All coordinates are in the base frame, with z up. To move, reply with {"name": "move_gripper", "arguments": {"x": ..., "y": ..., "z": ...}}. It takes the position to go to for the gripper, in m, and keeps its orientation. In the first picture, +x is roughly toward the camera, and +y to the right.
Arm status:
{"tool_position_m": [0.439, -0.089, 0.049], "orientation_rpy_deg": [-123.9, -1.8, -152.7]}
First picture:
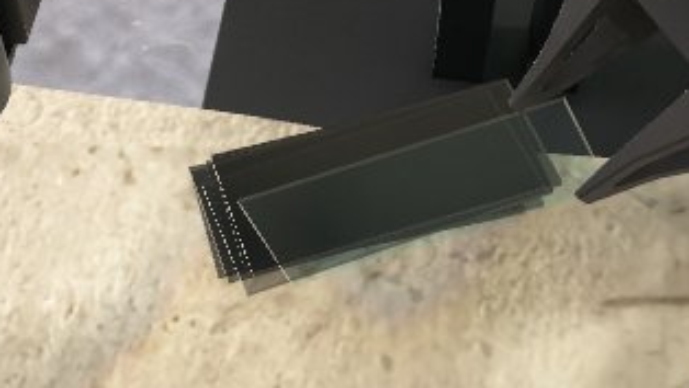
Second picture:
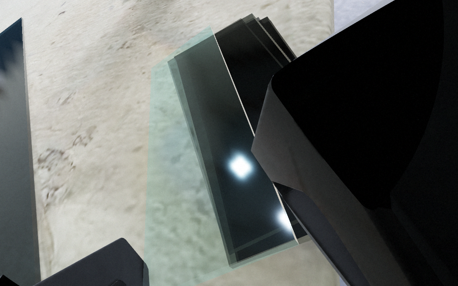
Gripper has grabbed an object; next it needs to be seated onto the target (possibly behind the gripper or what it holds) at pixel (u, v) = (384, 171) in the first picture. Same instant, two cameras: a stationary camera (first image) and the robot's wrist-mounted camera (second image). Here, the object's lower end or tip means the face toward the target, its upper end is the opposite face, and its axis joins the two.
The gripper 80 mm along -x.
{"name": "move_gripper", "arguments": {"x": 0.359, "y": -0.089, "z": 0.049}}
